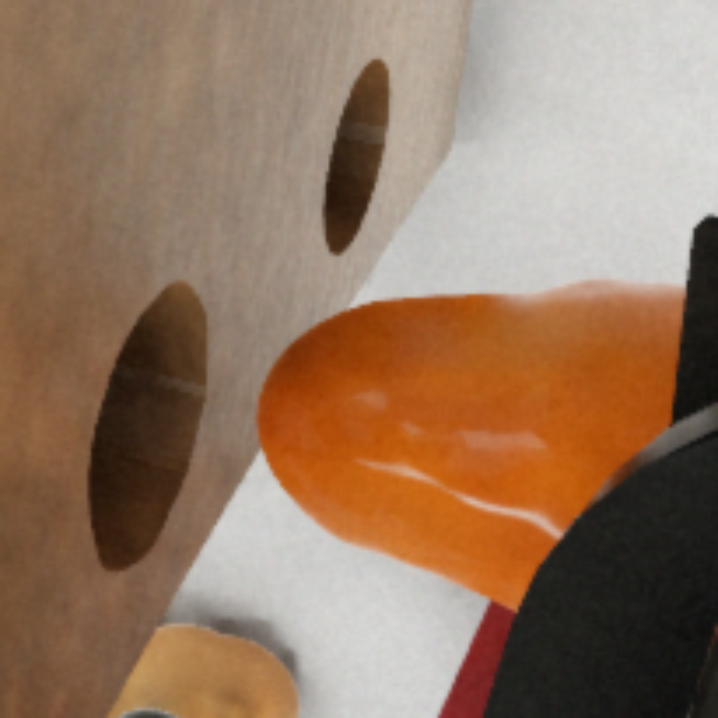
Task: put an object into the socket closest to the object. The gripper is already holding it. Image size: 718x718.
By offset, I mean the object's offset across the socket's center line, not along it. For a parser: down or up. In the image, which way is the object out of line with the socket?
up

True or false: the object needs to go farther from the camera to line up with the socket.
False

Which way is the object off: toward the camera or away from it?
Away from the camera, 1.5 mm.

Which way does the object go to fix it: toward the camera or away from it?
Toward the camera, 1.5 mm.

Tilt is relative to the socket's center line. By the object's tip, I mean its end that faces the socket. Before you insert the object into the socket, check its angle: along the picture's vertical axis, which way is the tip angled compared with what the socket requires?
Down

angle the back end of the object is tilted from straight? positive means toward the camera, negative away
-9°
